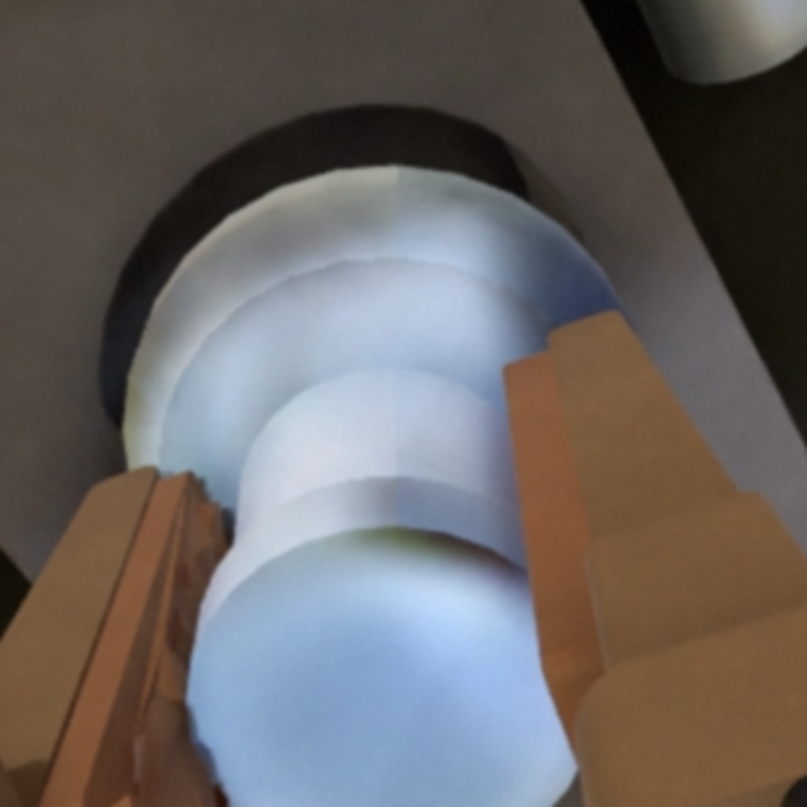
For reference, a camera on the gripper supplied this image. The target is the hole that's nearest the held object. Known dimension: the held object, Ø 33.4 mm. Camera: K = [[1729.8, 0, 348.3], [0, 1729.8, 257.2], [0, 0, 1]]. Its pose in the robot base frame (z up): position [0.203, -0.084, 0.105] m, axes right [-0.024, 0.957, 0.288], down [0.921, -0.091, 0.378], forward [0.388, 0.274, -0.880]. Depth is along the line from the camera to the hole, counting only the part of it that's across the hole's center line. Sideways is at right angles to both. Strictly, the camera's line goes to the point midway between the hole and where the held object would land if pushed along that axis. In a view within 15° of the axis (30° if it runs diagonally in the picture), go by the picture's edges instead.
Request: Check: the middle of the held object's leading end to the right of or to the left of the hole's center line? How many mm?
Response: left, 0.5 mm
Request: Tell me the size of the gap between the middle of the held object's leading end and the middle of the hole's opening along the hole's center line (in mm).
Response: 8.3 mm
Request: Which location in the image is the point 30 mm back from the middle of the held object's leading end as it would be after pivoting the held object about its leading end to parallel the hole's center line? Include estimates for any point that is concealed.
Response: [572, 684]
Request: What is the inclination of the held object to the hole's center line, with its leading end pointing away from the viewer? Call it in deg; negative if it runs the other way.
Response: 12
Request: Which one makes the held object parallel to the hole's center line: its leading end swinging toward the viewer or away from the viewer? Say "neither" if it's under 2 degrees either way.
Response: toward
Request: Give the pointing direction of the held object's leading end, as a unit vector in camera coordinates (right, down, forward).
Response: [0.02, -0.34, 0.94]
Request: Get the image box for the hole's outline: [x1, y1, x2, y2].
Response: [99, 104, 594, 573]
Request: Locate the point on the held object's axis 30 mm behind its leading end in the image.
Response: [390, 671]
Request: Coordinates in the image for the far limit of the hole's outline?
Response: [473, 523]
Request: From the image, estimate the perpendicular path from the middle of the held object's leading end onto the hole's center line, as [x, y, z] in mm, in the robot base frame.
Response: [-0.4, 0.4, 0.0]
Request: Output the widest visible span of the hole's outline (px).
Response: 519 px
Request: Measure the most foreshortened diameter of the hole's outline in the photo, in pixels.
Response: 443 px
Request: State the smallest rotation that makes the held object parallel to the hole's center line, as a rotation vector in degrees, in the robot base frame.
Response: [-18, 3, 0]
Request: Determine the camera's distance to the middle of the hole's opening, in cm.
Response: 12.1 cm
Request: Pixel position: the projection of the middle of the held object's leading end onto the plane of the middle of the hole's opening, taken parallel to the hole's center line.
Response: [351, 357]
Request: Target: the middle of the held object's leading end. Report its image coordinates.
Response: [388, 411]
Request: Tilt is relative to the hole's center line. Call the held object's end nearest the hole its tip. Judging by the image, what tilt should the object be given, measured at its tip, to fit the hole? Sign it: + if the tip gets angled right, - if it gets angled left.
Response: -14°
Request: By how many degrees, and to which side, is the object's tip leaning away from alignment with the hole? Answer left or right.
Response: 14 degrees, right
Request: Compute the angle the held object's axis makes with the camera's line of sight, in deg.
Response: 25 degrees
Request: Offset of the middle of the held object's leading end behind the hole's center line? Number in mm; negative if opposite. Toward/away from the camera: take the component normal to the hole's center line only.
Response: 0.1
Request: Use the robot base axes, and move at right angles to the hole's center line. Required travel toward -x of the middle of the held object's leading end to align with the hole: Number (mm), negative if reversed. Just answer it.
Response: 0.4
